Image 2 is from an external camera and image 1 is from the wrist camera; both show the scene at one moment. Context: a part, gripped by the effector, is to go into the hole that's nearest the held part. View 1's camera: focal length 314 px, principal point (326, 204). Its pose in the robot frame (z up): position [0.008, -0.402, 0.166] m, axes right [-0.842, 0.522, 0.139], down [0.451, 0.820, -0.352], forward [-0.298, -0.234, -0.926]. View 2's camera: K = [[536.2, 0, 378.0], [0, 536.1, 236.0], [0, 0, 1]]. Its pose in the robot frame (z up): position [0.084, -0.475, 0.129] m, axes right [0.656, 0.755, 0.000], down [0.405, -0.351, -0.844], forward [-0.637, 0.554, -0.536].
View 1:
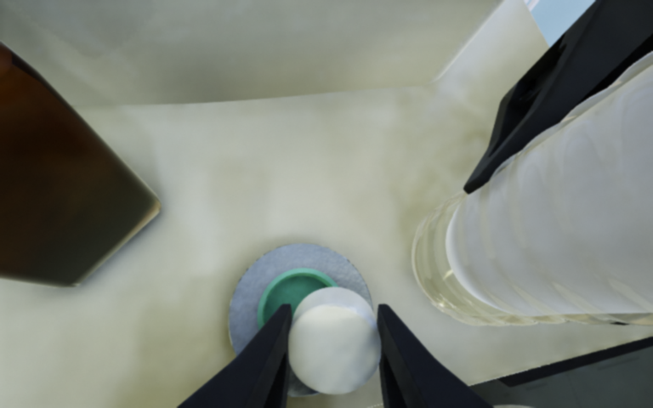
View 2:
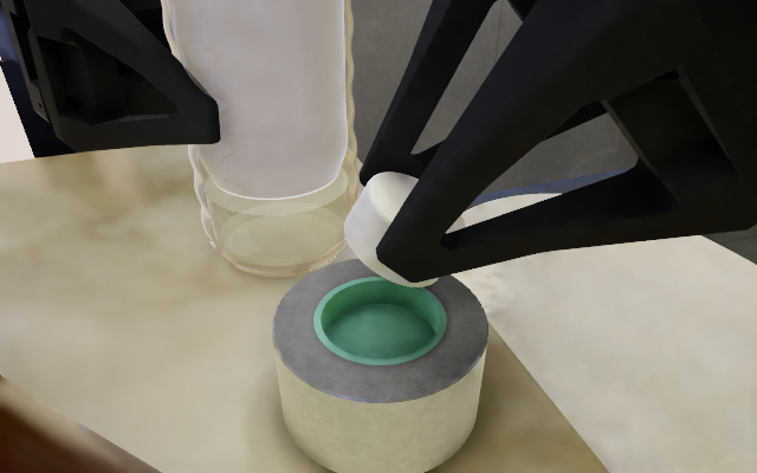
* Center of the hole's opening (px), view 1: (303, 313)
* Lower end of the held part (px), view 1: (334, 328)
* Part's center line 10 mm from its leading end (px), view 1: (333, 342)
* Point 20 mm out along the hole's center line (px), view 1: (307, 311)
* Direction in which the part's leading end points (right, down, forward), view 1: [0.03, -0.07, 1.00]
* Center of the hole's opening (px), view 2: (380, 316)
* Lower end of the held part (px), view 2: (393, 246)
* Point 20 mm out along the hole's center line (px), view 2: (380, 257)
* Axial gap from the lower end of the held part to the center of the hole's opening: 16.3 mm
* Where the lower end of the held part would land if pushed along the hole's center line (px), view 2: (392, 292)
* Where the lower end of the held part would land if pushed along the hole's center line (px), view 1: (327, 327)
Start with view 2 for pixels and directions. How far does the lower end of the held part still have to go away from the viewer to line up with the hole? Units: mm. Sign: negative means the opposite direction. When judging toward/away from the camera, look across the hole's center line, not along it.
-10.9
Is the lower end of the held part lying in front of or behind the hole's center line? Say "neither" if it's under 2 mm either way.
Behind
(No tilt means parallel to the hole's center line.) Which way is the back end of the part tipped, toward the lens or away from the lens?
Toward the lens
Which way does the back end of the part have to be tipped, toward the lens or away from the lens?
Away from the lens
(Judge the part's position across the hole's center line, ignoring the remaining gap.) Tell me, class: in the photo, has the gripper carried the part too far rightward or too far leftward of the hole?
It has carried it too far rightward.
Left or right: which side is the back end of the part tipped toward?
Right
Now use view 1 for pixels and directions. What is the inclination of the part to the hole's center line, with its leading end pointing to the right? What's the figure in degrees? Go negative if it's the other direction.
+9
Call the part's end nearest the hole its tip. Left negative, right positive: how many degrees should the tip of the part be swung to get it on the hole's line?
-9°
